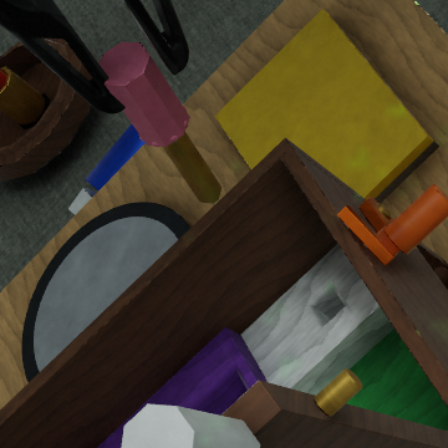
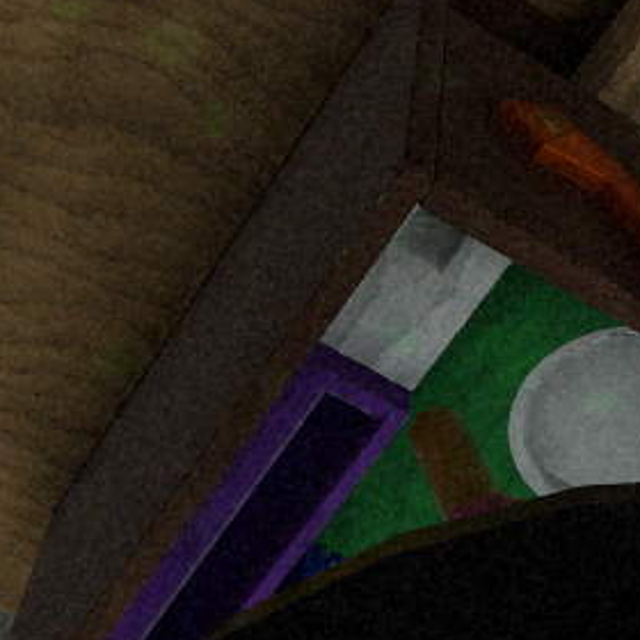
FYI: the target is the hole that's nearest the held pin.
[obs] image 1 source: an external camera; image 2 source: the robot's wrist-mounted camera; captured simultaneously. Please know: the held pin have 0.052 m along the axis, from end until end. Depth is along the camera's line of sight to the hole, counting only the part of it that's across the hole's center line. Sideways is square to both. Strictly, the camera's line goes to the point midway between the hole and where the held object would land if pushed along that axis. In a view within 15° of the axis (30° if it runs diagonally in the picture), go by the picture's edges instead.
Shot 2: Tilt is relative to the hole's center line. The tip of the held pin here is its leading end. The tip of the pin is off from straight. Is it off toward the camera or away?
away
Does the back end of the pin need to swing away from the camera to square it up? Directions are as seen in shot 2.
Yes
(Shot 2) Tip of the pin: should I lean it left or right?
Right.
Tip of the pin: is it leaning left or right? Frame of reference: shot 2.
Left.
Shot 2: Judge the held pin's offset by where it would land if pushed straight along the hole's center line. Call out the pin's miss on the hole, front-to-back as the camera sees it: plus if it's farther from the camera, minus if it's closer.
-6 mm
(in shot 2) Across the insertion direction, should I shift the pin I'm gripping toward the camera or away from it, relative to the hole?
I should shift it away from the camera.
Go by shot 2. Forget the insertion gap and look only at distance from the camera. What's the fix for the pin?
Move it away from the camera.
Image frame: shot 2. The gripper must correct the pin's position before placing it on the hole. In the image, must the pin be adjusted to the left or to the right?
To the left
